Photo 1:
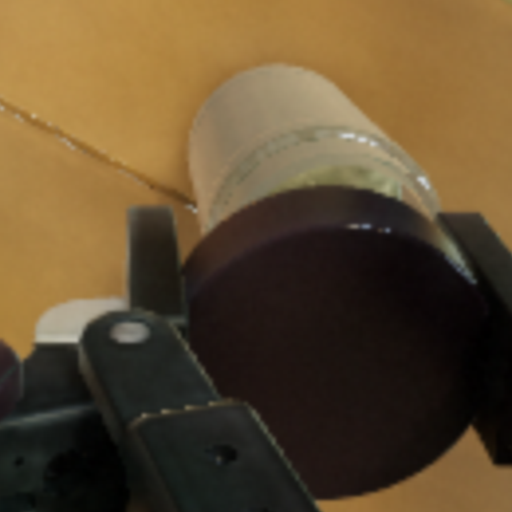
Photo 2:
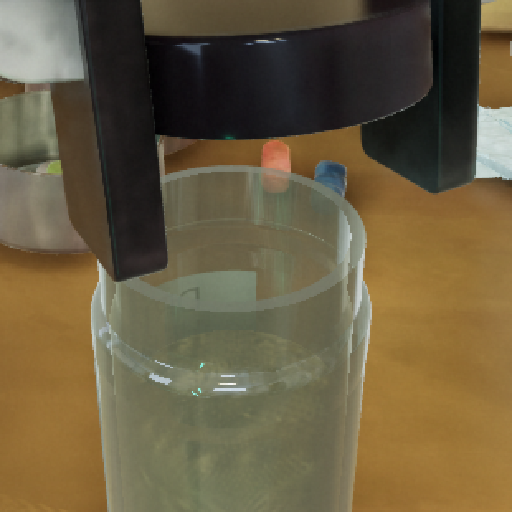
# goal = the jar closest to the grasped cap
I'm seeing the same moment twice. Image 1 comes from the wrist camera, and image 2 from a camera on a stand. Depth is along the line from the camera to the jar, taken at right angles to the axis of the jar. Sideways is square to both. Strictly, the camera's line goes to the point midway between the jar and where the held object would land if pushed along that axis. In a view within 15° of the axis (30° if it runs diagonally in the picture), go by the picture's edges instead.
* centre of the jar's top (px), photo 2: (232, 228)
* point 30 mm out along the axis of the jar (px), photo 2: (232, 31)
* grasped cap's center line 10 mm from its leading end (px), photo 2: (264, 18)
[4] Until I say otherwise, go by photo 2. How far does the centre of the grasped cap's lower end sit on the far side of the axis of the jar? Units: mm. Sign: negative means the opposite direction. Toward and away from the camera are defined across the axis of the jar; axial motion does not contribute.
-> 4
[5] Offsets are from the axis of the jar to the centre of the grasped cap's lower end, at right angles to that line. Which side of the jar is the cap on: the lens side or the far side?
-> the far side
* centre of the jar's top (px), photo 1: (338, 268)
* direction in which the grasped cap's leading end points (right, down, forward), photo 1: [-0.03, -0.37, 0.93]
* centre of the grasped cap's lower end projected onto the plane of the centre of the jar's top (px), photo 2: (267, 214)
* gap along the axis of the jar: 20 mm
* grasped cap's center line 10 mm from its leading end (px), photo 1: (330, 363)
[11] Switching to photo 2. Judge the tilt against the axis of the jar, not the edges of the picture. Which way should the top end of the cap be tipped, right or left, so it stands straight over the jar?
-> It should be tipped right.
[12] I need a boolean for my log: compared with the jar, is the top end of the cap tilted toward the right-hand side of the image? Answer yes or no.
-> no
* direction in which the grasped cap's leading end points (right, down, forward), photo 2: [0.07, 0.94, 0.33]
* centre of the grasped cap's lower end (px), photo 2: (270, 90)
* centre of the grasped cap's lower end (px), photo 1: (318, 322)
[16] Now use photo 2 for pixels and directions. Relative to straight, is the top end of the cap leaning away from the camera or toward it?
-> It leans 9 degrees away from the camera.
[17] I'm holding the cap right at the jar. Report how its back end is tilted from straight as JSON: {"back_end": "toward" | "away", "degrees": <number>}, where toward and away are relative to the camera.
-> {"back_end": "away", "degrees": 9}
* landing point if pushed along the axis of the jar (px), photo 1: (298, 275)
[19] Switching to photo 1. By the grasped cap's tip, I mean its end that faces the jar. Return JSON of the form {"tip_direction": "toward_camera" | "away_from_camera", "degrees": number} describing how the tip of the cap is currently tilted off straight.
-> {"tip_direction": "toward_camera", "degrees": 10}
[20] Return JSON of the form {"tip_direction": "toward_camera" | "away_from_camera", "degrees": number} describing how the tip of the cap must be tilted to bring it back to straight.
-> {"tip_direction": "away_from_camera", "degrees": 10}
